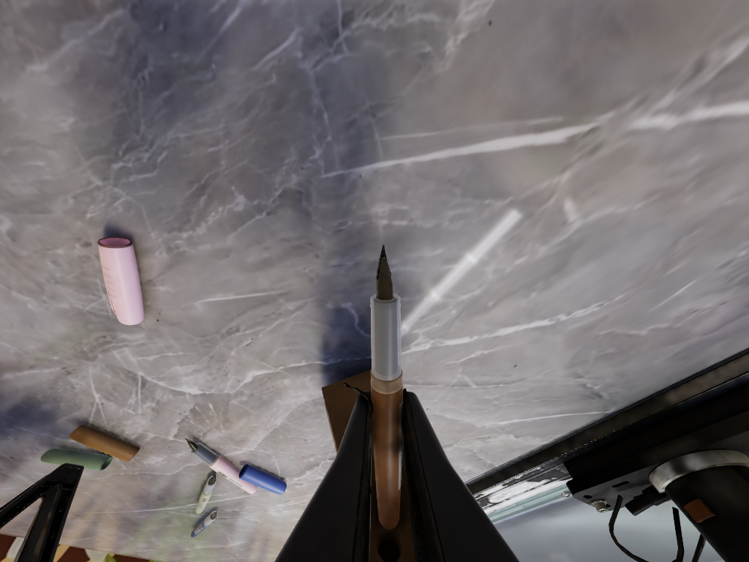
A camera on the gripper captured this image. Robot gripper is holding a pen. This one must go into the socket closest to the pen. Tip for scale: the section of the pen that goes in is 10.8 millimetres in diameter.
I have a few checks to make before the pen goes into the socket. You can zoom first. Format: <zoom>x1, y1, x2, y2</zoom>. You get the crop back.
<zoom>330, 402, 490, 562</zoom>
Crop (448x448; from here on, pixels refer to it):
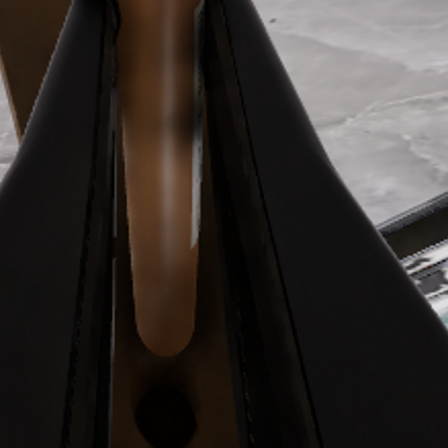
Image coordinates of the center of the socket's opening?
(166, 394)
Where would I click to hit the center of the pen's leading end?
(165, 324)
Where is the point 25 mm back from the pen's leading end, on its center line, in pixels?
(163, 218)
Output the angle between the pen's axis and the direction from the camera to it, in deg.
27
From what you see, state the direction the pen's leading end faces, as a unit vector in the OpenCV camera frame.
[0.03, 0.96, 0.28]
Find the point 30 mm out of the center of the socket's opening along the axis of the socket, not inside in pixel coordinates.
(168, 323)
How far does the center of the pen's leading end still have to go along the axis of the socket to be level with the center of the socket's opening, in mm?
Unclear from nearly end-on: about 0 to 13 mm. A look from the side would settle it.
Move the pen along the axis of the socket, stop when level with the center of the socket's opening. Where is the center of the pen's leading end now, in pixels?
(165, 330)
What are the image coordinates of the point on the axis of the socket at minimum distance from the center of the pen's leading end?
(166, 388)
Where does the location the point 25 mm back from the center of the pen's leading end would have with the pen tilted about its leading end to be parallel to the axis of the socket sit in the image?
(166, 261)
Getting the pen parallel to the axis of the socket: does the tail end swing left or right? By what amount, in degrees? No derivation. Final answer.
0 deg
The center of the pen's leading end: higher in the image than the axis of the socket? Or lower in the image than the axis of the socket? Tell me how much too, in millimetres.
7 mm higher
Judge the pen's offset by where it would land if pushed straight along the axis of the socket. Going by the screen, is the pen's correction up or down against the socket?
The correction is down on the screen.
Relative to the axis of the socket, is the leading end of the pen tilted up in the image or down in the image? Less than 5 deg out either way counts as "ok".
down
